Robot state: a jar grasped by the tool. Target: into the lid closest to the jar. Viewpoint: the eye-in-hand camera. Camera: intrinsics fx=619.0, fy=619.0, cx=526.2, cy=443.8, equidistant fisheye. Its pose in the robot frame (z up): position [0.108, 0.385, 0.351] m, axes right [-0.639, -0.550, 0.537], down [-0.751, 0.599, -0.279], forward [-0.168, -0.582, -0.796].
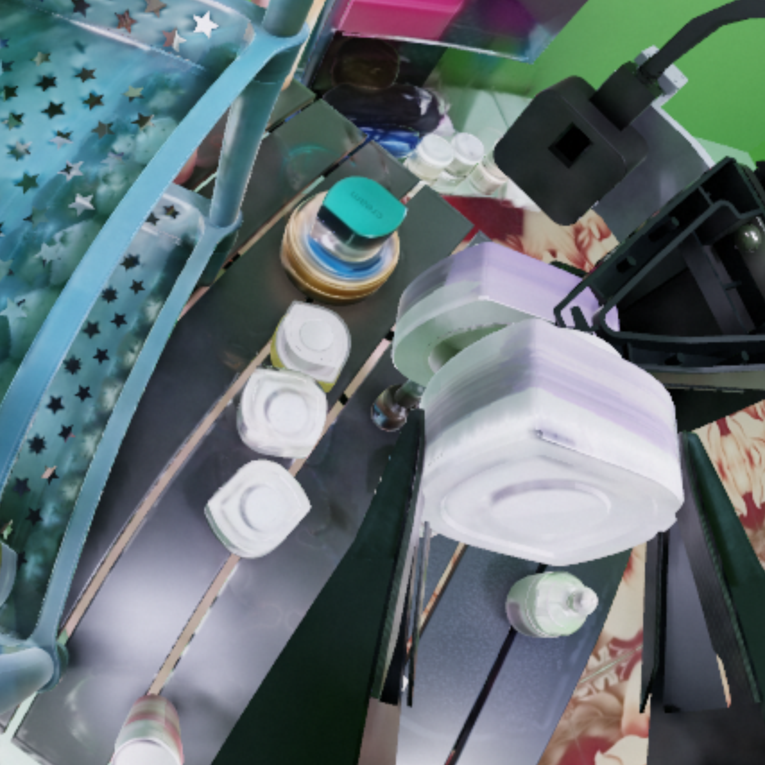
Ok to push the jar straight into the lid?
No. Swing the jar's back end 13° further from the camera, pivoting on its leading end. Move the jar 9.5 mm to the left and 8.3 mm further from the camera. Then push it straight in.
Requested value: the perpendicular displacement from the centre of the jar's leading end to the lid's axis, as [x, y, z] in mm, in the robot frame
[2.9, 2.1, -12.1]
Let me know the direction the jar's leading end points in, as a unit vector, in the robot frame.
[0.56, -0.81, -0.17]
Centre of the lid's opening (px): (507, 366)
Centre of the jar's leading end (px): (547, 380)
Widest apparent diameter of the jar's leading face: 158 px
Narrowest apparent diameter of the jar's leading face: 95 px
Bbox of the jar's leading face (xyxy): [468, 327, 626, 423]
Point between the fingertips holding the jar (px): (549, 440)
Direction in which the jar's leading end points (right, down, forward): [0.00, -0.86, 0.51]
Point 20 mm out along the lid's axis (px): (505, 445)
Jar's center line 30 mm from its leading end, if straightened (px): (547, 511)
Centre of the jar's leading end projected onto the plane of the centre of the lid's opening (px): (547, 351)
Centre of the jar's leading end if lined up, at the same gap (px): (506, 393)
